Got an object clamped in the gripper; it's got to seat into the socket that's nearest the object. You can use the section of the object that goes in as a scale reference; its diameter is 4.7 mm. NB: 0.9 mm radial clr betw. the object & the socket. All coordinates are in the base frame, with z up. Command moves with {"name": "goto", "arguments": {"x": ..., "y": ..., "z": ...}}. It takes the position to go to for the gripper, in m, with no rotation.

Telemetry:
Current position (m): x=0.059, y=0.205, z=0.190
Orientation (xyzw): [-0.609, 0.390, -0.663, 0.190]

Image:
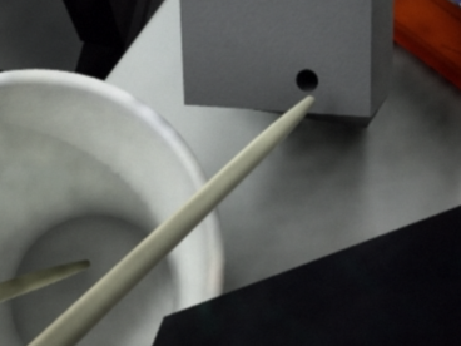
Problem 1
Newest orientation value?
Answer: [-0.609, 0.390, -0.663, 0.190]
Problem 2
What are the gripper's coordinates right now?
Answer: x=0.059, y=0.205, z=0.190
